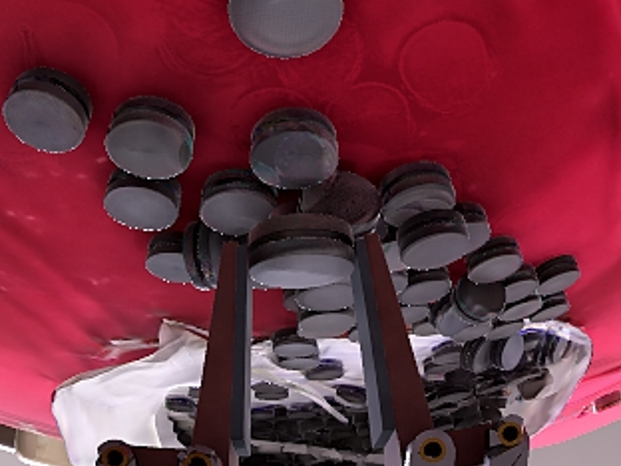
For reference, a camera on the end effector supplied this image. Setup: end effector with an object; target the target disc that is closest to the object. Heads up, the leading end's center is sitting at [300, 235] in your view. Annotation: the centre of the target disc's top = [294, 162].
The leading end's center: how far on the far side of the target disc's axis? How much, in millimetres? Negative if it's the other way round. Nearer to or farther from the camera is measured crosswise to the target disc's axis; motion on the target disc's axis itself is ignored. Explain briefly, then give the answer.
Leading end at [300, 235], target disc at [294, 162]
Gap along the axis ≈ 35.3 mm
Pushed straight on, it lands at [295, 153]
Its miss has a component of 8.9 px towards the camera
Scale that way ≈ 1.8 px/mm
Offset = 8.9 / 1.8 = 4.9 mm
Answer: -4.9

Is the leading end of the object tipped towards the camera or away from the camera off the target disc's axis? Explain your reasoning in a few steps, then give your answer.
Leading end at [300, 235]
10 mm back along its center line: [301, 264]
If it were straight, that would be at [301, 262]
The difference has a component of 2.4 px away from the camera
At about 1.56 px/mm, that's 2.4 / 1.56 = 1.5 mm
Its back end leans asin(1.5 / 10) = 9° that way, so its leading end points towards the camera
Answer: towards

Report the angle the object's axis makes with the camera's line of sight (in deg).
67°

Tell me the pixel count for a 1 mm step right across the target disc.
2.7

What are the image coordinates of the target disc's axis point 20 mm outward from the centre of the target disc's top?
[296, 205]

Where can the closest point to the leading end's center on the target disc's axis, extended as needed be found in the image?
[298, 243]
